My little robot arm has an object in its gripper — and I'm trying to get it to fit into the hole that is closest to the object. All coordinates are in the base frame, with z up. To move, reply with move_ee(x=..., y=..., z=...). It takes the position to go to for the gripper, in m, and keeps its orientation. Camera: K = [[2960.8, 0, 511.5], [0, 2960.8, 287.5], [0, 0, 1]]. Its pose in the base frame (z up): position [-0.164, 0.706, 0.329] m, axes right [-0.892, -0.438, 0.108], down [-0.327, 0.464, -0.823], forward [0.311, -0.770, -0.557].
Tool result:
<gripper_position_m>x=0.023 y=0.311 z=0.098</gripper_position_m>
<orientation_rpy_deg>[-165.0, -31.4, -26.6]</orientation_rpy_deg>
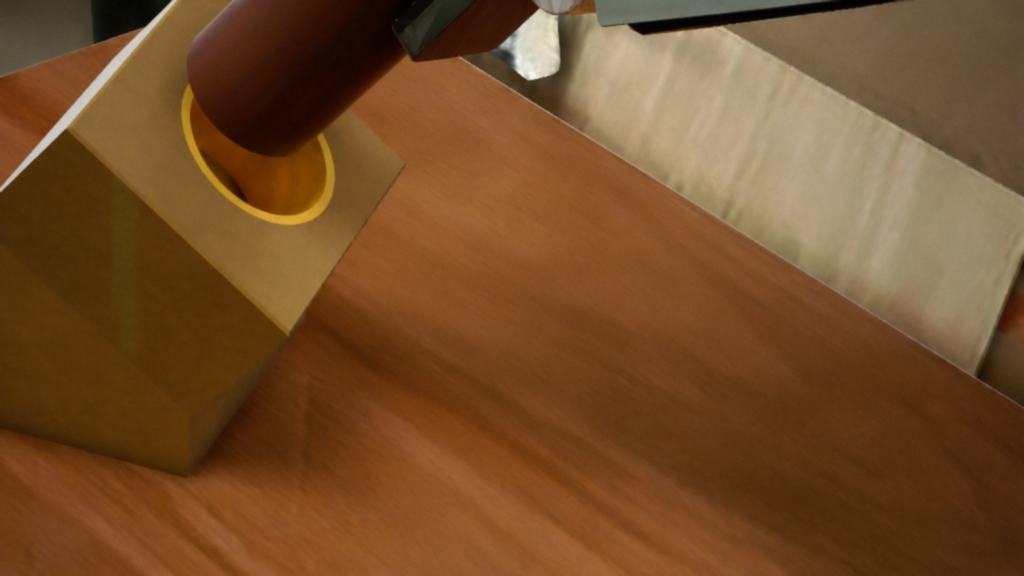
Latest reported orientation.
[-165.0, -31.4, -26.6]
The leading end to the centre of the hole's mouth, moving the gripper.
move_ee(x=0.021, y=0.311, z=0.088)
